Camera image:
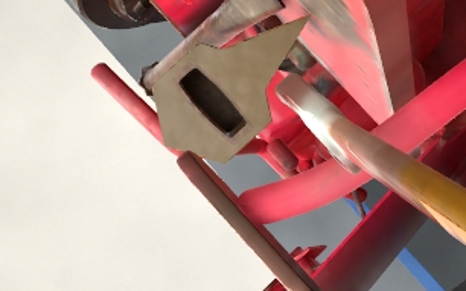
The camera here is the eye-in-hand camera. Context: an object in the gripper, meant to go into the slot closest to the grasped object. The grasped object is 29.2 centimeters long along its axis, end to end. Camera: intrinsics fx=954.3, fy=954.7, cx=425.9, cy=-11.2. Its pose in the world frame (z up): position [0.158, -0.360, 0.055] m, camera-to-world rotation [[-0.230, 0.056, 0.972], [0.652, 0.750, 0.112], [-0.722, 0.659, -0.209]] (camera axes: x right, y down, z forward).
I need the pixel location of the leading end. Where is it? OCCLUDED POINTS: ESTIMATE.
(313, 117)
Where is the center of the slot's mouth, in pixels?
(212, 103)
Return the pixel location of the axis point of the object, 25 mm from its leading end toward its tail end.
(331, 129)
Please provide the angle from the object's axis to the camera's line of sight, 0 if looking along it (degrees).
14
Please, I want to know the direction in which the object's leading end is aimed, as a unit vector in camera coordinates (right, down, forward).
[-0.32, 0.00, 0.95]
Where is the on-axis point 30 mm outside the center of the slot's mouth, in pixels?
(213, 106)
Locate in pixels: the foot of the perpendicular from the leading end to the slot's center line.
(221, 146)
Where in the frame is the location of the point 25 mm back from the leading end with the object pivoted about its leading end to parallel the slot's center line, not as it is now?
(324, 124)
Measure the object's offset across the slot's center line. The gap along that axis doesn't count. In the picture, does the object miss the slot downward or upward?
It misses upward in the picture.
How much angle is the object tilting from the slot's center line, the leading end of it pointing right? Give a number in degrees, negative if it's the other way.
-5
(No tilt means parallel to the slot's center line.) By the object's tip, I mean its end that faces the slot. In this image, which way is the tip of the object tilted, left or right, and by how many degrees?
Left, 5 degrees
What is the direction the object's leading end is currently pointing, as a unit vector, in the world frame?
[0.99, -0.10, 0.03]
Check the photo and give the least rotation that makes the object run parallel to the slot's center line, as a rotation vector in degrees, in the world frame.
[0, 2, 6]
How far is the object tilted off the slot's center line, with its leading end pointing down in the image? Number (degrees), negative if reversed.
-3
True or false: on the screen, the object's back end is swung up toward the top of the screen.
False
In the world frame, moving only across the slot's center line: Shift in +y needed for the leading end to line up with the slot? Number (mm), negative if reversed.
-12
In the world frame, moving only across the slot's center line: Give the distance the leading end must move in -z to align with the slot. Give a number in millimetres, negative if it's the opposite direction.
-26
